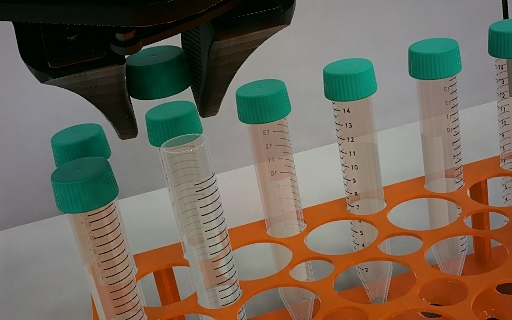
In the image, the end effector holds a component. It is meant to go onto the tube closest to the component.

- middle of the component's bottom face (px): [160, 87]
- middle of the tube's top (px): [184, 143]
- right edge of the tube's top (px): [207, 137]
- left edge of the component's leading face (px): [128, 94]
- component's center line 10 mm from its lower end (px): [154, 58]
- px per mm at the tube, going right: 2.9
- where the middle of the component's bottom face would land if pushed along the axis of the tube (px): [174, 145]
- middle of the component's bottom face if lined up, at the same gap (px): [170, 85]
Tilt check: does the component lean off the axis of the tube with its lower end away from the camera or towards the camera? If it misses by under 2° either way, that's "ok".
away
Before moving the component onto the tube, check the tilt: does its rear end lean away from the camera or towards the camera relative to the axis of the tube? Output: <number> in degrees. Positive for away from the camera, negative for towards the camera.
-3
